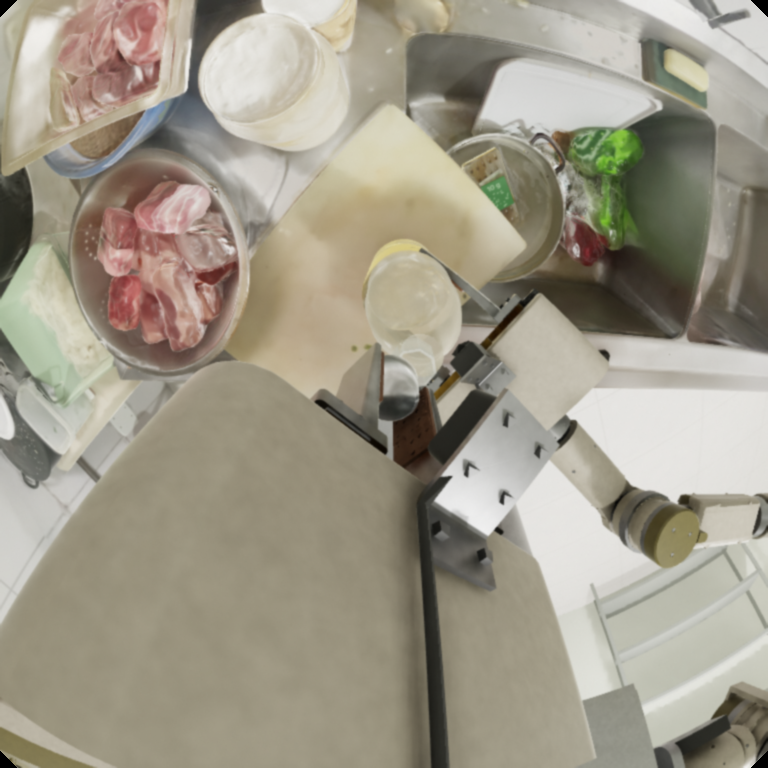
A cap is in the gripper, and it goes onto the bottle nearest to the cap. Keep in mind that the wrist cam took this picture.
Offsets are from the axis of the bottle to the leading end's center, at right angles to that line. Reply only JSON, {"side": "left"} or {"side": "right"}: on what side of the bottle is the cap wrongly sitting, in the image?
{"side": "left"}
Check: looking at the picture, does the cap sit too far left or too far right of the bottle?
Too far left
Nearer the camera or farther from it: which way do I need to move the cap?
Nearer the camera.
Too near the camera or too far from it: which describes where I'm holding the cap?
Too far from it.
